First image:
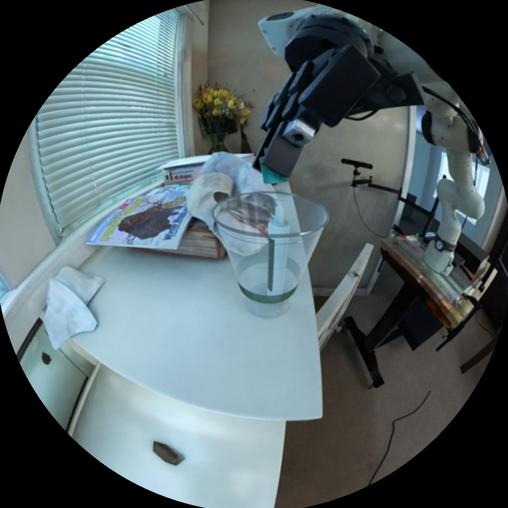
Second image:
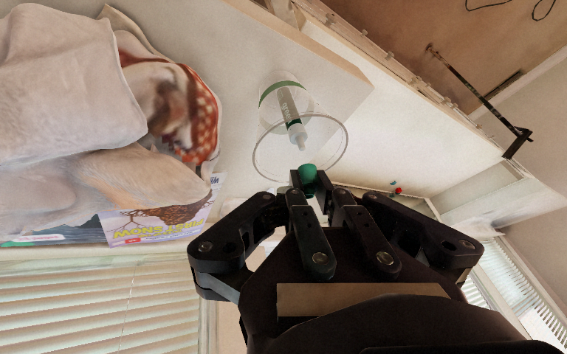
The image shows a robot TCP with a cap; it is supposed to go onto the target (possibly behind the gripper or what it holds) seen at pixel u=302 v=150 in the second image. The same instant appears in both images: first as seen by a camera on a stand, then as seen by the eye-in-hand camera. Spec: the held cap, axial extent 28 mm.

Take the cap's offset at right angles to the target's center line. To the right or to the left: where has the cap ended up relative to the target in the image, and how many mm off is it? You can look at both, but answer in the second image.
To the left, 2.2 mm

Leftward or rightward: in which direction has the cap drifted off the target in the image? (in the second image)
Leftward

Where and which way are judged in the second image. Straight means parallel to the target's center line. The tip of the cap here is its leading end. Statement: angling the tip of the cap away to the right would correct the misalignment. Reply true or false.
false

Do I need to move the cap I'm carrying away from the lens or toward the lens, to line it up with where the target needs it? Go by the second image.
I need to move it toward the lens.

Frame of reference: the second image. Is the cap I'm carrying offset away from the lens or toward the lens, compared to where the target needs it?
It's offset away from the lens.

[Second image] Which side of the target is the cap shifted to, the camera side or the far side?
The far side, 3.0 mm.
